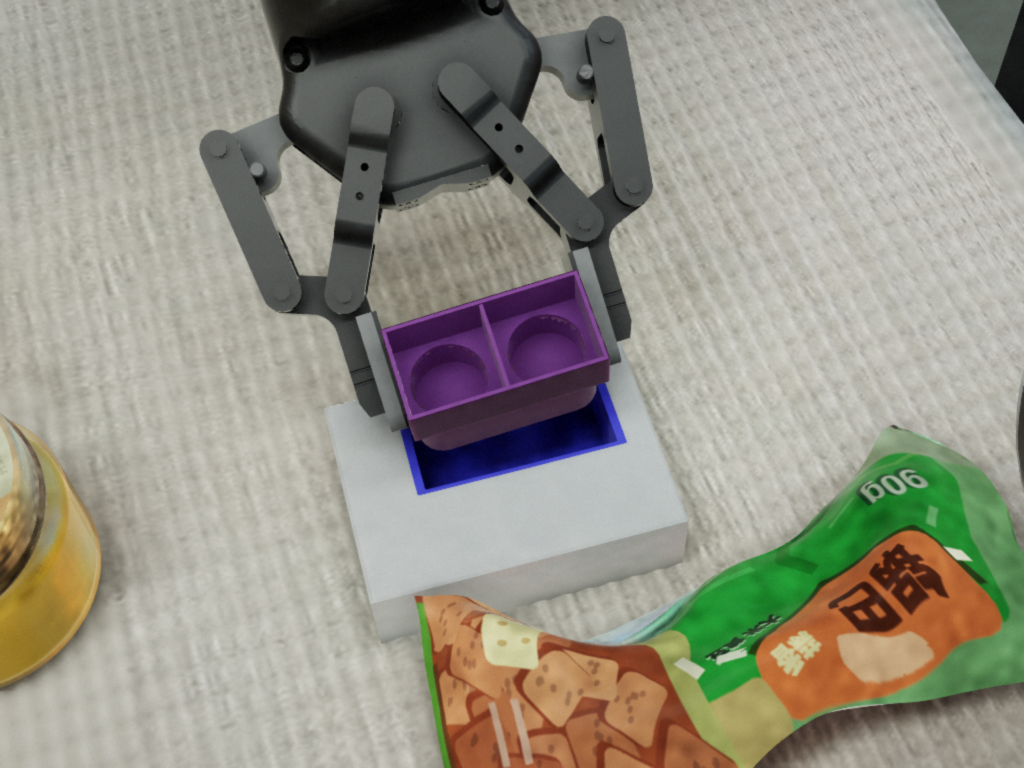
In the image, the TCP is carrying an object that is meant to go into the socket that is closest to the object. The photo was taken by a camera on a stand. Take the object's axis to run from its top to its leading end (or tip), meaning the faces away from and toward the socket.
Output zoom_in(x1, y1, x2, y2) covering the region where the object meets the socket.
zoom_in(310, 210, 760, 660)
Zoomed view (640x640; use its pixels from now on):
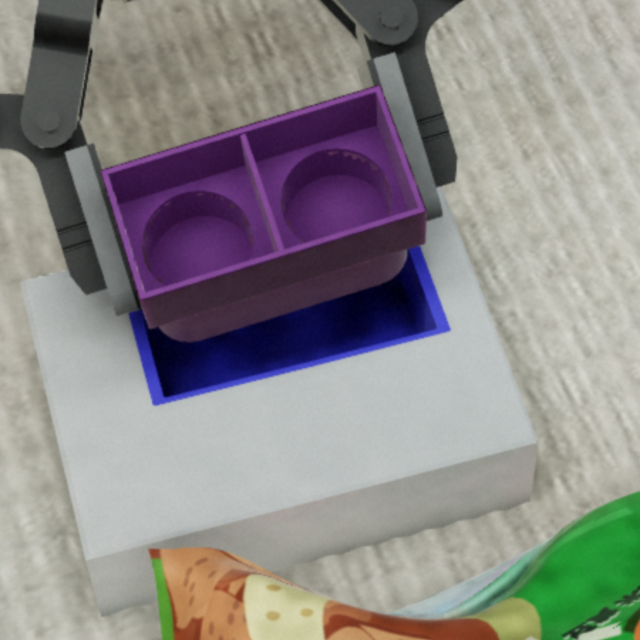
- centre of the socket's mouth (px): [283, 304]
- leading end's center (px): [273, 257]
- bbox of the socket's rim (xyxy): [131, 214, 437, 398]
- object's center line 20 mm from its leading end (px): [267, 224]
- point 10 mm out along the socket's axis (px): [281, 281]
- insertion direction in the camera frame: [0.03, 0.54, 0.84]
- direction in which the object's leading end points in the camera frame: [0.05, 0.36, 0.93]
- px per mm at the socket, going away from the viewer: 3.7
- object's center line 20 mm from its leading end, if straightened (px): [269, 208]
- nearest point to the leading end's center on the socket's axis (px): [281, 280]
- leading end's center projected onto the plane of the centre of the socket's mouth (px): [274, 281]
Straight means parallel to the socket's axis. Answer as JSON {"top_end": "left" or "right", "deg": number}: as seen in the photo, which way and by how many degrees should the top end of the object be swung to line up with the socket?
{"top_end": "right", "deg": 2}
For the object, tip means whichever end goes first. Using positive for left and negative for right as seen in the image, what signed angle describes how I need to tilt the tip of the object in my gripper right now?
2°
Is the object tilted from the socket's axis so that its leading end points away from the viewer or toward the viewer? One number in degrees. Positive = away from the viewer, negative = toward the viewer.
+11
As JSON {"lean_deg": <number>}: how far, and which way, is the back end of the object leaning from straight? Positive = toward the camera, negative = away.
{"lean_deg": 11}
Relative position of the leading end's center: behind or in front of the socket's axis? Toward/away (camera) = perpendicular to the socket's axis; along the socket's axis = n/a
behind
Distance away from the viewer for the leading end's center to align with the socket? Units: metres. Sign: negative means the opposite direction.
-0.0064
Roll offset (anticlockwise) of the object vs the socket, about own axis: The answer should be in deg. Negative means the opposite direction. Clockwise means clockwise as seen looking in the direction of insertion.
+2
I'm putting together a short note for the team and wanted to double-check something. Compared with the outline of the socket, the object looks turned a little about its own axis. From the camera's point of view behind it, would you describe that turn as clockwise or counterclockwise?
Counterclockwise
